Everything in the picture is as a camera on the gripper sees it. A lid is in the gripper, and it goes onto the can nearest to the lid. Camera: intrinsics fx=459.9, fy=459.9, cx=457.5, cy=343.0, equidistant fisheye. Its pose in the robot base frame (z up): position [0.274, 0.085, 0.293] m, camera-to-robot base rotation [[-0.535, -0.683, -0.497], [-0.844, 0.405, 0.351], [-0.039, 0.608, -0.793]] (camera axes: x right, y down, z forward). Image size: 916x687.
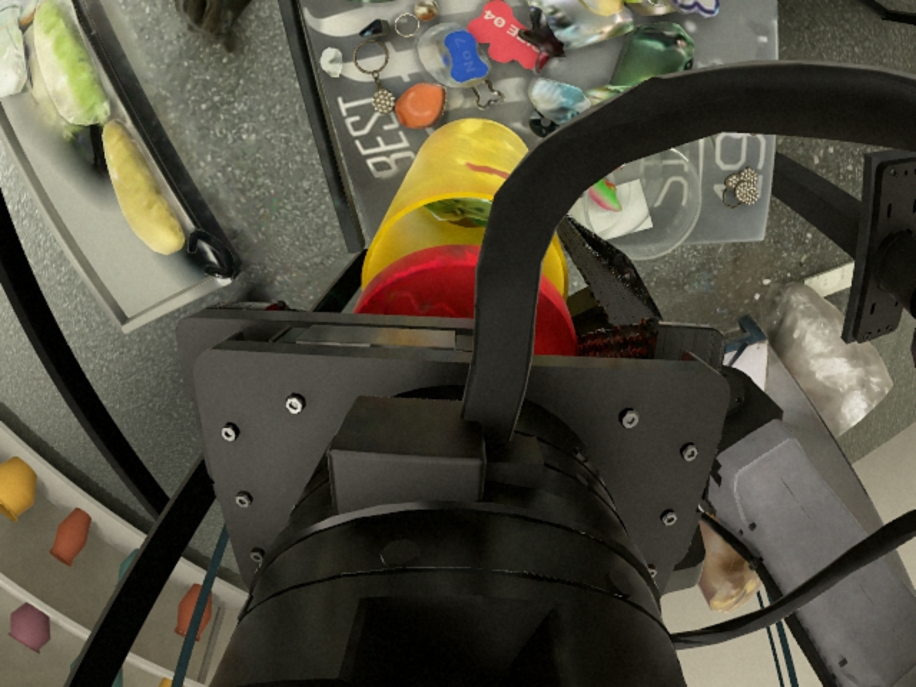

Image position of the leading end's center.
(461, 347)

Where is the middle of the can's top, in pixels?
(464, 292)

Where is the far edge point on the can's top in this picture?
(460, 372)

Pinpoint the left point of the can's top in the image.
(361, 287)

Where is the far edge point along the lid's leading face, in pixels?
(456, 424)

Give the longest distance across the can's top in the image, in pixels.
208 px

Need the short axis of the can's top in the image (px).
179 px

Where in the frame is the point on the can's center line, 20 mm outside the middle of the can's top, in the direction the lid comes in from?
(463, 320)

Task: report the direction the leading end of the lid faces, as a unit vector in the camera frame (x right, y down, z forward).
[0.03, -0.60, 0.80]

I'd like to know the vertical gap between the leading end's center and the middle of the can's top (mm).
14.8 mm

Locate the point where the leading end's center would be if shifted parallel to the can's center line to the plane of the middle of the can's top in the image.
(462, 325)

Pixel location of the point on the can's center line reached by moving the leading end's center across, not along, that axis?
(463, 312)

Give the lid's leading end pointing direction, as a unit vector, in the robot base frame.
[0.00, 0.01, -1.00]

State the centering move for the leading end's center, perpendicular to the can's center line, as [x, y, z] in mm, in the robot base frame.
[13.1, -9.4, 0.0]

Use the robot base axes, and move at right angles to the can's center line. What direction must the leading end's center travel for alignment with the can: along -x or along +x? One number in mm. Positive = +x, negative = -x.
13.1

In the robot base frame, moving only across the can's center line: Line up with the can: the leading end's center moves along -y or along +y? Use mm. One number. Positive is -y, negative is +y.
9.4

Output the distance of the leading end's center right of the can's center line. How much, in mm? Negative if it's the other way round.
-0.3

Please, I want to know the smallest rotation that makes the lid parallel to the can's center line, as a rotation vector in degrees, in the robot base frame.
[-1, 0, 0]

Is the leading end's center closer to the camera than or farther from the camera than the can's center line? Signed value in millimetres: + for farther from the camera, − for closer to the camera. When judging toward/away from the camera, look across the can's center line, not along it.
16.1
